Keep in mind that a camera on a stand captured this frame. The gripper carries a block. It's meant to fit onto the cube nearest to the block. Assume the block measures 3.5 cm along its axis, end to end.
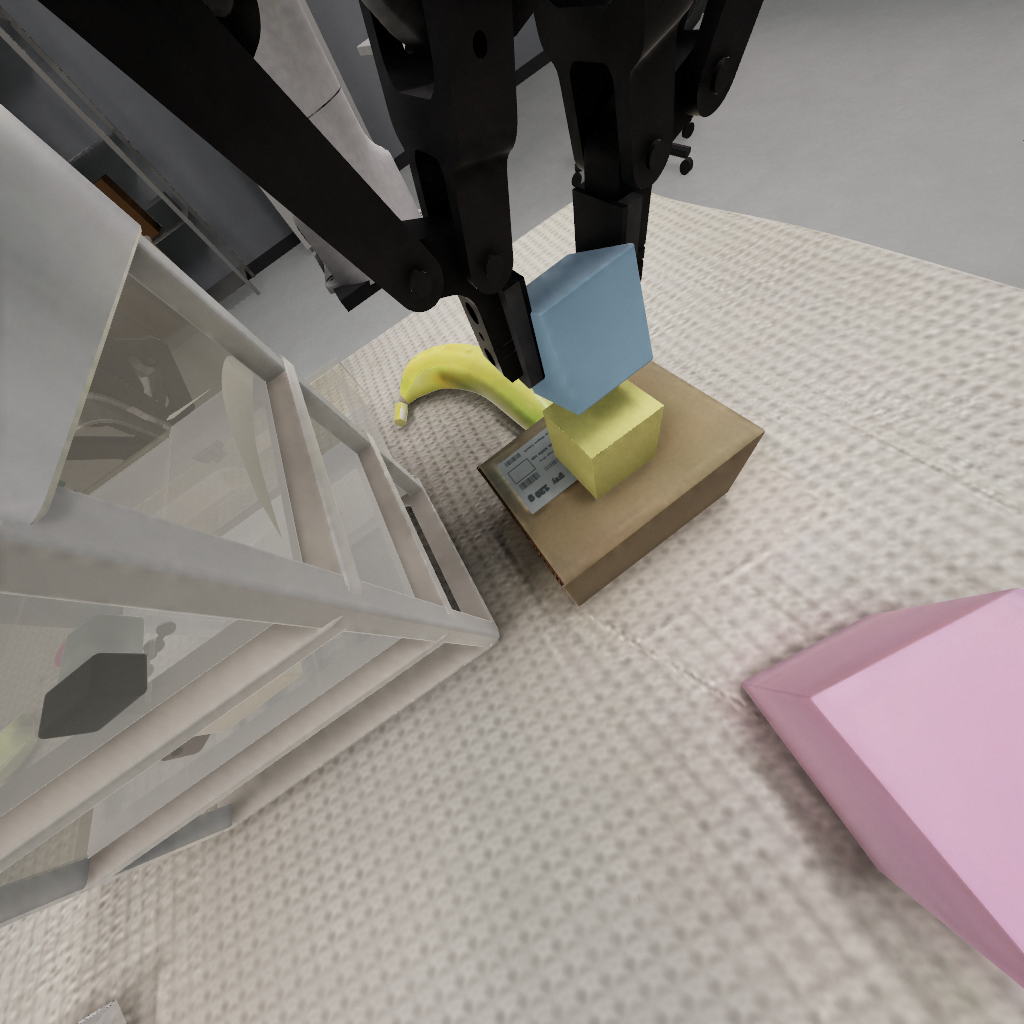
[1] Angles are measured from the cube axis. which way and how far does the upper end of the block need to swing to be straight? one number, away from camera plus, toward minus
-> -15°
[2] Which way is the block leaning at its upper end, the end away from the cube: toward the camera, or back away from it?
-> Back away from it
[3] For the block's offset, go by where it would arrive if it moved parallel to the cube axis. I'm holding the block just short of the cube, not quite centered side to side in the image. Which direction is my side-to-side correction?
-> Rightward.
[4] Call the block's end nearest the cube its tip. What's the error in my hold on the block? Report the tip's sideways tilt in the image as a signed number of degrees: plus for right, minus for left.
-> 11°
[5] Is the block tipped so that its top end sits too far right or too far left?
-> left
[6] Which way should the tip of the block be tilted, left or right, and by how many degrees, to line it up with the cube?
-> Left, 11 degrees
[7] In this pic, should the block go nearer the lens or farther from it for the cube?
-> Nearer
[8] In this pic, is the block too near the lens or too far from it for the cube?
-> Too far
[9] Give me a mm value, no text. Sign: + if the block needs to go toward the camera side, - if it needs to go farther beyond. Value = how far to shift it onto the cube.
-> 5
